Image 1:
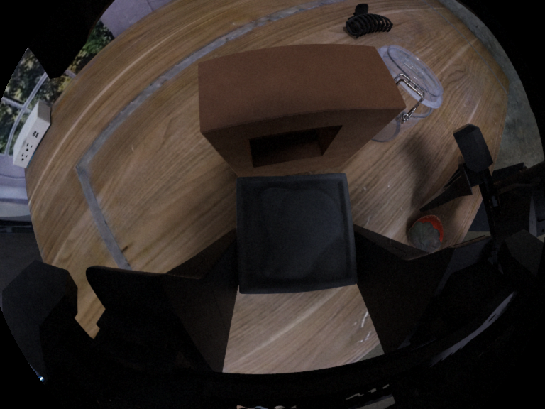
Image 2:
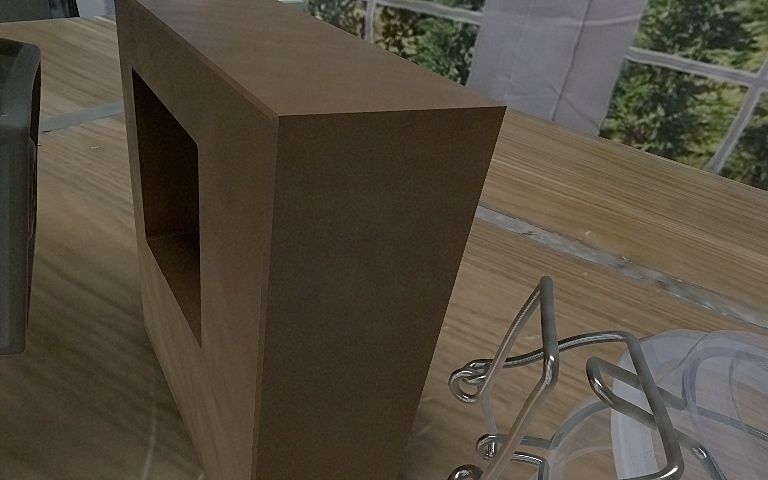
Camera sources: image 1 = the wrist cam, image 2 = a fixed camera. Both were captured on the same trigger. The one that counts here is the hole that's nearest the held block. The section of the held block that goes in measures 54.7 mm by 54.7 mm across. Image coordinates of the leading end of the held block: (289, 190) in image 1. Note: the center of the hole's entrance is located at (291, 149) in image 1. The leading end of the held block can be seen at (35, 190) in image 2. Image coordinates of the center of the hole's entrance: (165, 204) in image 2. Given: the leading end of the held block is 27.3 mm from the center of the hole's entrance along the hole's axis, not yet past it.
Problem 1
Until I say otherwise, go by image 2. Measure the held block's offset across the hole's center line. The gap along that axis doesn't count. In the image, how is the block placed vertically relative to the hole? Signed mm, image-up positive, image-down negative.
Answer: +7.0 mm

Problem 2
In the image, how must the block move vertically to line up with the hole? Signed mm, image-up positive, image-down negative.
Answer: -7.0 mm

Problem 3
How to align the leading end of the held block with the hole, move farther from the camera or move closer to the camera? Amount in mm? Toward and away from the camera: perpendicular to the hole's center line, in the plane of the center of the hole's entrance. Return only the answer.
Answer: Closer, 4.2 mm

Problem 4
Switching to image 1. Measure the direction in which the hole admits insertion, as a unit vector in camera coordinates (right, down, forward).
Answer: [-0.18, -0.98, 0.08]

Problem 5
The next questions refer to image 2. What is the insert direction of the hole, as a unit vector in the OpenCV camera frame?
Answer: [0.81, -0.18, 0.56]

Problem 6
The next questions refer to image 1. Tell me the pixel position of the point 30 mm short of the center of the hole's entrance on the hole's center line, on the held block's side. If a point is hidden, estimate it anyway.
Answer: (300, 193)

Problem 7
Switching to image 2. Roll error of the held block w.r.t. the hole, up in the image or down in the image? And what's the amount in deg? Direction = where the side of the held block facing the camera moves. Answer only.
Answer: Down, 1.4°

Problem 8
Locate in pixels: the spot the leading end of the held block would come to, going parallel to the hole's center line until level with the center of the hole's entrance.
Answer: (157, 178)

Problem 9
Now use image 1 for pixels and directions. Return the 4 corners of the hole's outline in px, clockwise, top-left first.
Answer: (241, 140), (343, 124), (322, 156), (253, 167)

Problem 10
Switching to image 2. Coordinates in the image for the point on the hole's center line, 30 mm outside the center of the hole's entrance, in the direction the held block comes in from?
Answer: (28, 222)

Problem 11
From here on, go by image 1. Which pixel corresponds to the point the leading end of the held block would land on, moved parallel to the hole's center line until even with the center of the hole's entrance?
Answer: (280, 148)

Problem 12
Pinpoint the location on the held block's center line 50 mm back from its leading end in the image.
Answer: (294, 274)

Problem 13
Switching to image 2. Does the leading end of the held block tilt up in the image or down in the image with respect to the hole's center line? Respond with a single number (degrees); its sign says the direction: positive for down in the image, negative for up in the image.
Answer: 11.9

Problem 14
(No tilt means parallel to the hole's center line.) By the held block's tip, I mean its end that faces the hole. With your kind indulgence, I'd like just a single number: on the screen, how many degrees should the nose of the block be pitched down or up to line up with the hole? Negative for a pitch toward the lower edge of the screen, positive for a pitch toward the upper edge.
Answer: +11.9°

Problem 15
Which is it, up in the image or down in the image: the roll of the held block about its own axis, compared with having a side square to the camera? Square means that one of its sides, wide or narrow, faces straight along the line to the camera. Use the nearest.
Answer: Down

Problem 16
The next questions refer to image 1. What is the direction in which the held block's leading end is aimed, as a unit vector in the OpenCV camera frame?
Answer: [-0.05, -0.97, 0.25]

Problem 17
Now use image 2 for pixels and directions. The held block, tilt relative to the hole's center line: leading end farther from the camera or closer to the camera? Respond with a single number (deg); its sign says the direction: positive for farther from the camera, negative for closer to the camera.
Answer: -2.3

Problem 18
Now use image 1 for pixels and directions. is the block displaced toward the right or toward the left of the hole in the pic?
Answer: toward the left

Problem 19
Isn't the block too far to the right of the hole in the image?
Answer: No

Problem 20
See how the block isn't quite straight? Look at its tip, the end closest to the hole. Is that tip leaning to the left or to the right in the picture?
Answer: Right
